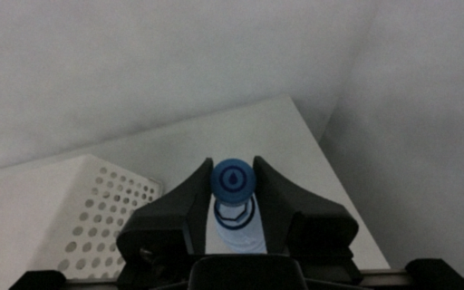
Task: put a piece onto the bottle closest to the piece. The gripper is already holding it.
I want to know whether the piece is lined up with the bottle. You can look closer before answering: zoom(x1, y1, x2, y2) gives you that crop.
zoom(170, 130, 280, 240)
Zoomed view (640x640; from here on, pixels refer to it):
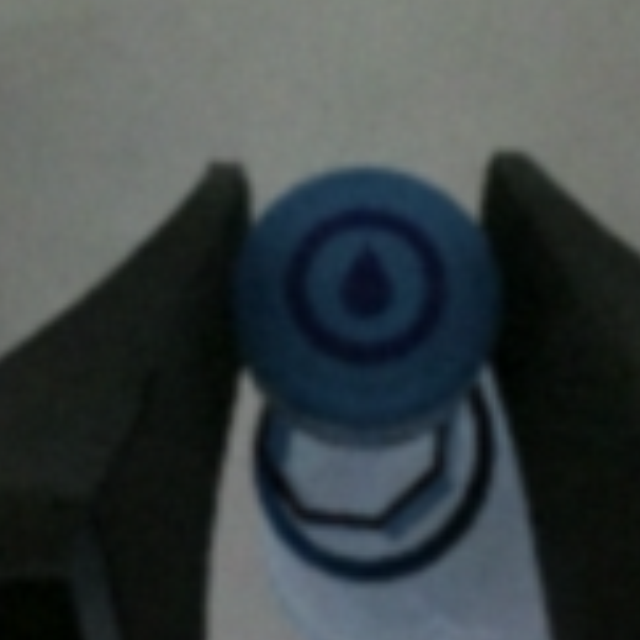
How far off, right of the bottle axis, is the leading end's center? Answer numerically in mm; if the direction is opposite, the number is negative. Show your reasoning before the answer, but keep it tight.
Leading end at [364, 318], bottle at [351, 419]
Gap along the axis ≈ 4.5 mm
Pushed straight on, it lands at [371, 330]
Its miss has a component of 20.9 px right
Scale that way ≈ 7.78 px/mm
Offset = 20.9 / 7.78 = 2.7 mm
Answer: 2.7
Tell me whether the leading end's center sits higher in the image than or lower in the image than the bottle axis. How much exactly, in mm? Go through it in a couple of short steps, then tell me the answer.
Leading end at [364, 318], bottle at [351, 419]
Gap along the axis ≈ 4.5 mm
Pushed straight on, it lands at [371, 330]
Its miss has a component of 87.8 px up in the image
Scale that way ≈ 7.95 px/mm
Offset = 87.8 / 7.95 = 11.0 mm
Answer: Higher, 11.0 mm
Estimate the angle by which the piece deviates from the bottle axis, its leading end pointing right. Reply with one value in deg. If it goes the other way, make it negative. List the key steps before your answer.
Leading end at [364, 318]
10 mm back along its center line: [365, 292]
If it were straight, that would be at [346, 288]
The difference has a component of 18.9 px right
At about 8.47 px/mm, that's 18.9 / 8.47 = 2.2 mm
Its back end leans asin(2.2 / 10) = 13° that way, so its leading end points left
Answer: -13
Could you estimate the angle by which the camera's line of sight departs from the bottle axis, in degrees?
19°
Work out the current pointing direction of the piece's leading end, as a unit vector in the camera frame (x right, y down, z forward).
[-0.01, 0.52, 0.85]
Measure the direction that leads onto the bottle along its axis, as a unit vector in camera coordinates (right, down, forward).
[0.21, 0.56, 0.80]
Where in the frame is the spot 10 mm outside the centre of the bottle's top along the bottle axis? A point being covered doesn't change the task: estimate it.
[331, 397]
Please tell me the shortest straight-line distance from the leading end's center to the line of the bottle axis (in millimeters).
11.4 mm
